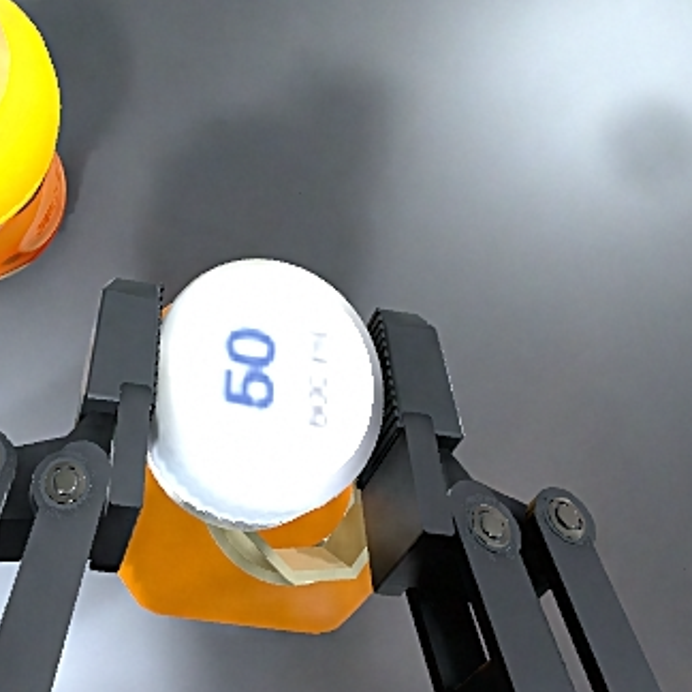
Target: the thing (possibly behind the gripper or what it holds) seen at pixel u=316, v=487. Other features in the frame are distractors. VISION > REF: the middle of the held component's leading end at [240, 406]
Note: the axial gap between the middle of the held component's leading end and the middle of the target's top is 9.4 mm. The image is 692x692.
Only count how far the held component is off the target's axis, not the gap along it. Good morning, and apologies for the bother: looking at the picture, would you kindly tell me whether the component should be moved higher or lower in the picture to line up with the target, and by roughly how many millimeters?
Lower, by 12.0 mm
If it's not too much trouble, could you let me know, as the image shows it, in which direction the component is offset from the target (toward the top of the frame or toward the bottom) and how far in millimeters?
Toward the top of the frame, 12.0 mm
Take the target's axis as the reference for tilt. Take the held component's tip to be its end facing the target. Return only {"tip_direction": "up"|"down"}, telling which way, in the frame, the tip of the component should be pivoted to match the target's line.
{"tip_direction": "up"}
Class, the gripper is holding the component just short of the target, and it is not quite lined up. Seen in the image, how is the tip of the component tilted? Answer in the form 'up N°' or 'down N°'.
down 14°
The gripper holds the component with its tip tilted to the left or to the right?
The tip is tilted to the left.
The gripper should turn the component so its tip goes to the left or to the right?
So the tip goes to the right.
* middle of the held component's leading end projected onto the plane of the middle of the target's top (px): [230, 403]
